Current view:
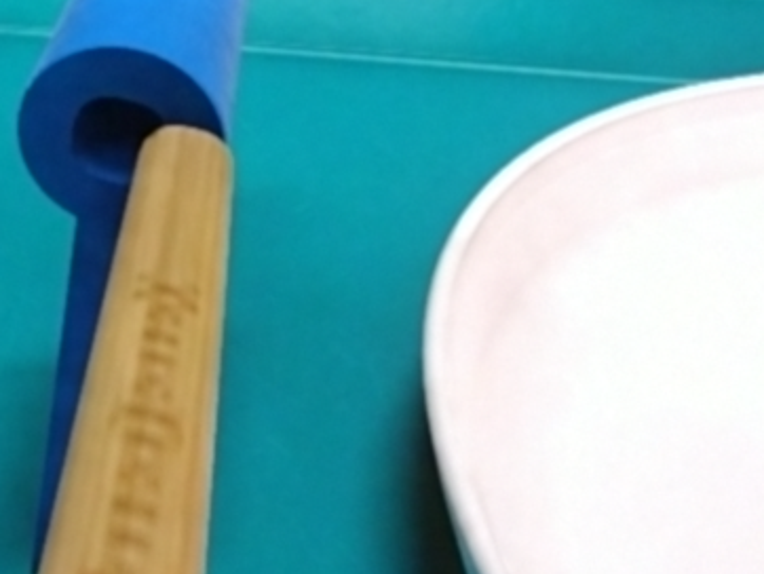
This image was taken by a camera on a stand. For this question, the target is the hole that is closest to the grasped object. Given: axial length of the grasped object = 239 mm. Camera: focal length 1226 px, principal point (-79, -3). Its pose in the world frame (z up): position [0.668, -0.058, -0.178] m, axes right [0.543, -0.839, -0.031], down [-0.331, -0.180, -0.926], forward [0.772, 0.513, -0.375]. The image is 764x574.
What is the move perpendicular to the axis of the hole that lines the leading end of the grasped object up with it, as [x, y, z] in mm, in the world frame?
[-1.7, 5.9, -3.1]

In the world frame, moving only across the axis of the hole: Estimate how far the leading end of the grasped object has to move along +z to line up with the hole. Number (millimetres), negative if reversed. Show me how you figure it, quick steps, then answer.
Move right ≈ -5.5 mm, along [0.28, -0.95, -0.17]
Move farther from the camera ≈ 4.1 mm, along [-0.05, 0.16, -0.99]
z: -5.5 × -0.17 + 4.1 × -0.99 = -3.1 mm
Answer: -3.1

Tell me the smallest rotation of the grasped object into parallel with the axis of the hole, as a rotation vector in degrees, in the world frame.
[0, -2, -1]

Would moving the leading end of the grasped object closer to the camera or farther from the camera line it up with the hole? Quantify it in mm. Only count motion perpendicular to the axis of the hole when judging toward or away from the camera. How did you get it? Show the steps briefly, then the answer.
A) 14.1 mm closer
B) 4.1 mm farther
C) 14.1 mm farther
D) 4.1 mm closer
Leading end at (185, 163), hole at (118, 141)
Gap along the axis ≈ 8.0 mm
Pushed straight in, it lands at (194, 115)
Its miss has a component of 43.3 px closer to the camera
Scale that way ≈ 10.49 px/mm
Offset = 43.3 / 10.49 = 4.1 mm
Answer: B

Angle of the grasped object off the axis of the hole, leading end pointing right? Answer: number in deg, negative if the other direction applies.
-1

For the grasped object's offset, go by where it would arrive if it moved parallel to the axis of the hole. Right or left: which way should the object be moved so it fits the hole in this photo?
left

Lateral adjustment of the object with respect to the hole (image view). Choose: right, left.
Left

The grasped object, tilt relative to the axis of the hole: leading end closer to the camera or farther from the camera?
farther

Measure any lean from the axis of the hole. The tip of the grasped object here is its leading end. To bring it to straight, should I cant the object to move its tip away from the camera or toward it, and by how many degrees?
Tip toward the camera, 2°
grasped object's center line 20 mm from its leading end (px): (161, 311)
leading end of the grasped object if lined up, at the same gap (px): (104, 188)
